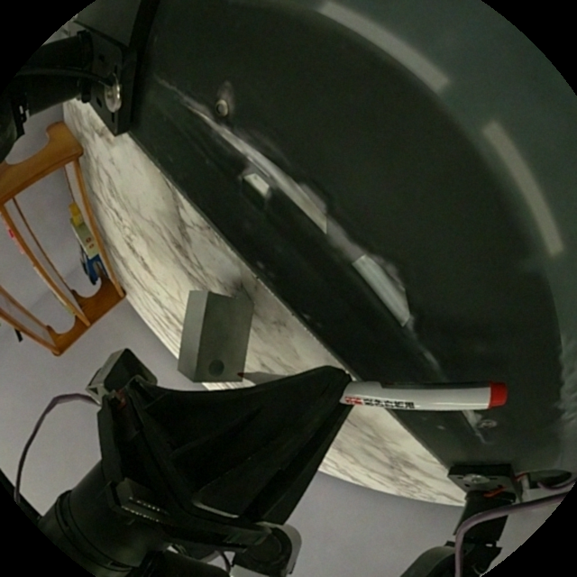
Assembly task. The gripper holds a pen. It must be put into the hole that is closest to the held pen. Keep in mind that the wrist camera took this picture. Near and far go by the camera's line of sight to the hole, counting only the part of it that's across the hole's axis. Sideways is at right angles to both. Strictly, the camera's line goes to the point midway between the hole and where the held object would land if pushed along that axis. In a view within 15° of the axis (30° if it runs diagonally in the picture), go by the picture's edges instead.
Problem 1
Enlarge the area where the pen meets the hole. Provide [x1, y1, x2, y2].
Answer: [180, 320, 280, 420]
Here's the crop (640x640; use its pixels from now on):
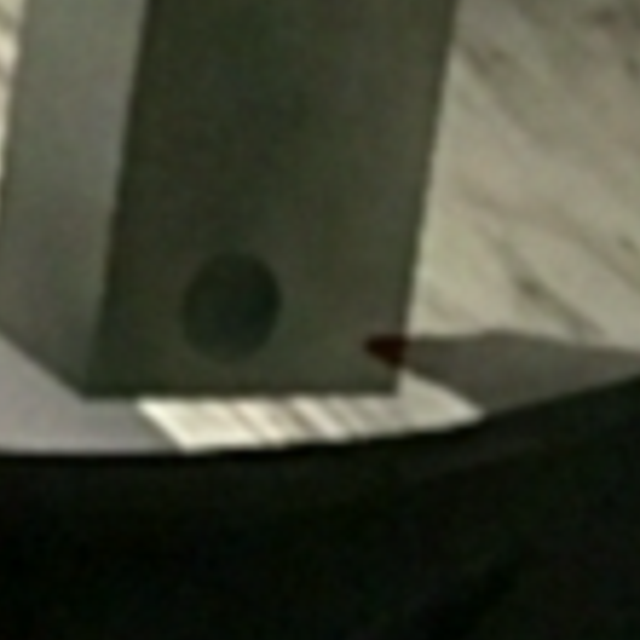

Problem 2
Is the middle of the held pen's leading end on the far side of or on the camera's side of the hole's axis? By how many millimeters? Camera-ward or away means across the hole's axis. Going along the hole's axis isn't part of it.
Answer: 0 mm

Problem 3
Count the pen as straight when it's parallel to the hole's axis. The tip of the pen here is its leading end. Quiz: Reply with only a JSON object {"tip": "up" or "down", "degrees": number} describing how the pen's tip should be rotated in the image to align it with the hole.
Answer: {"tip": "up", "degrees": 9}

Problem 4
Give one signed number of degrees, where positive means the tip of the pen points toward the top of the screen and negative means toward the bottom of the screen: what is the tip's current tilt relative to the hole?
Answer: -9

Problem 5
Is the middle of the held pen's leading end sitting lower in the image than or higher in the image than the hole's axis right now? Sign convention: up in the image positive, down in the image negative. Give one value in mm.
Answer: +3

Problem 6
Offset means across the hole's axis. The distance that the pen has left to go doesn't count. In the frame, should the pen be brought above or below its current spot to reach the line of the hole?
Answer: Below

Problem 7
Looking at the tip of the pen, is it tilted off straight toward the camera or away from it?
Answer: Toward
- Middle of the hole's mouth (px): (231, 308)
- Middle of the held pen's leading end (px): (367, 344)
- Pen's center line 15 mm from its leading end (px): (485, 369)
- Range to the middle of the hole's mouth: 16.6 cm
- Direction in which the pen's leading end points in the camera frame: [-0.83, 0.08, 0.56]
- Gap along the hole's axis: 23 mm
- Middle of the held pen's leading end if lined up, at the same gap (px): (355, 370)
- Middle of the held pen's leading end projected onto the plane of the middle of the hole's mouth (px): (242, 285)
